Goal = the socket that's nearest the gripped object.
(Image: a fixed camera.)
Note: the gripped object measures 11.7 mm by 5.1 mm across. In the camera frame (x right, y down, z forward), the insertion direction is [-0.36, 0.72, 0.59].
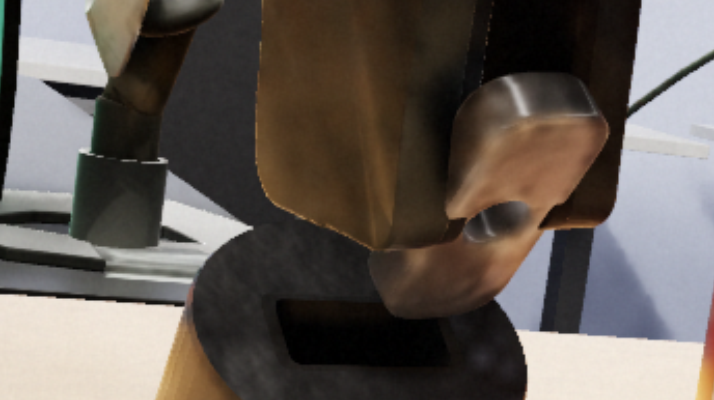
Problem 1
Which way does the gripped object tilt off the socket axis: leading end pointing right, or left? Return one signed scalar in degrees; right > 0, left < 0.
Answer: -8
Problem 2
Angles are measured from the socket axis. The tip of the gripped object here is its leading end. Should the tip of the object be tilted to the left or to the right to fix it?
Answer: The tip should be tilted to the right.
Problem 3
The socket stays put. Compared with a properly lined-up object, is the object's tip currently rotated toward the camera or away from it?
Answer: The tip is rotated 6° away from the camera.
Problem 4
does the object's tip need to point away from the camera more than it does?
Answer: no
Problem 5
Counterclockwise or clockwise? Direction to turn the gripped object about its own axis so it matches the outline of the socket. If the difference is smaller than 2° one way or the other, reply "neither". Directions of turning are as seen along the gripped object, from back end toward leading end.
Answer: clockwise
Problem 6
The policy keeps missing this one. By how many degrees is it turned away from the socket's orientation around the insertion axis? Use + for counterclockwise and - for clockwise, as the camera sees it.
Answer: 12°
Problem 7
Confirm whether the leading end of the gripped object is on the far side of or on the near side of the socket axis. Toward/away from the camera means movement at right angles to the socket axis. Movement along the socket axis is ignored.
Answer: far side
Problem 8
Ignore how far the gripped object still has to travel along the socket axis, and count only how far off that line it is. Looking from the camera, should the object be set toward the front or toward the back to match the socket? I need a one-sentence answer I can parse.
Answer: It should be set toward the front.
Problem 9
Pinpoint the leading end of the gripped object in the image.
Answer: (421, 296)
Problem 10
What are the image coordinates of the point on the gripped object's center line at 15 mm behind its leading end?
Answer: (496, 182)
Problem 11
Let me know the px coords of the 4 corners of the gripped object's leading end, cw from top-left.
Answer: (359, 276), (458, 268), (481, 315), (382, 325)
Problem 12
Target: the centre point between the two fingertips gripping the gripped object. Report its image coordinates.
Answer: (426, 212)
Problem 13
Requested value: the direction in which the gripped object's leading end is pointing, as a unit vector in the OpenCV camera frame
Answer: [-0.47, 0.61, 0.64]
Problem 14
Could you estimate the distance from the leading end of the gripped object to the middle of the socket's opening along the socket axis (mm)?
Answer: 2.4
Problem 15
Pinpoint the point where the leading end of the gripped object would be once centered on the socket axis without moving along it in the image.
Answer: (372, 312)
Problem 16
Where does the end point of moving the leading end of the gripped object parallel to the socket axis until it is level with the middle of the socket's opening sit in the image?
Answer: (413, 316)
